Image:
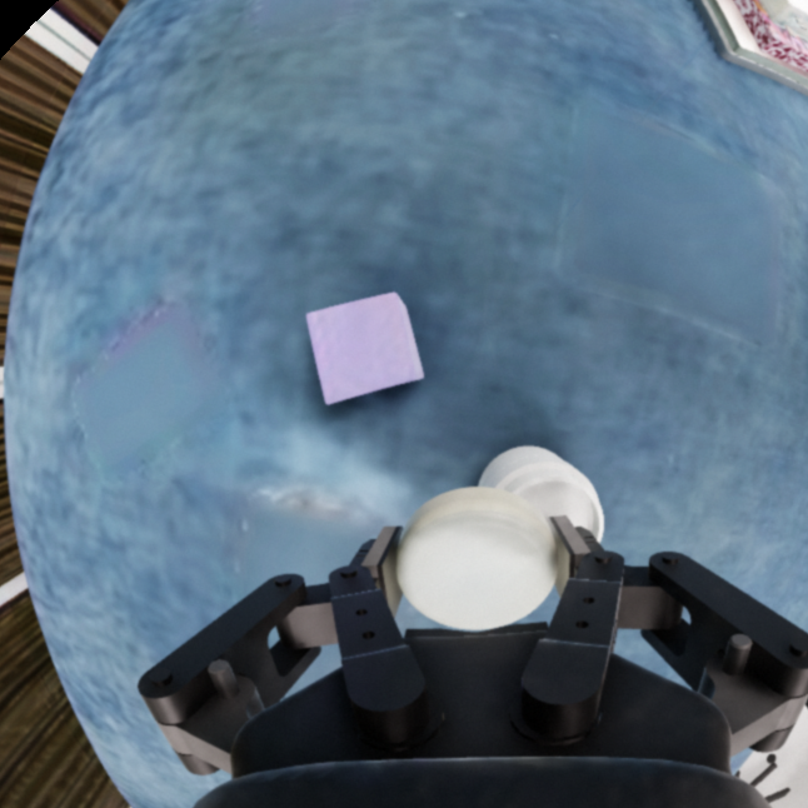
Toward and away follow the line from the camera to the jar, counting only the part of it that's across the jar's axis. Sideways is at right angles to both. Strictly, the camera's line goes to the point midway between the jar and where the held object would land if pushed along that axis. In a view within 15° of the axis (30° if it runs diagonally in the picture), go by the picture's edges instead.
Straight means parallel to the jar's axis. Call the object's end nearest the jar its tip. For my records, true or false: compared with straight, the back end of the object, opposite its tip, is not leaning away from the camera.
False

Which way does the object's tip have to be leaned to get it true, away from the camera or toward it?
Away

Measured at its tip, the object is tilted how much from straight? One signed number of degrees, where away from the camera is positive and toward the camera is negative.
-10°

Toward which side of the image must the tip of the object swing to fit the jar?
Left

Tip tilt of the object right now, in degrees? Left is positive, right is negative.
-7°

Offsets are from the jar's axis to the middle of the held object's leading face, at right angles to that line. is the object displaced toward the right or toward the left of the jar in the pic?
toward the left

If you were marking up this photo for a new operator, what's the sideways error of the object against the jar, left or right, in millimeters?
Left, 28 mm

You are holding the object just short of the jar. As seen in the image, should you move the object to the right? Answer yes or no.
Yes
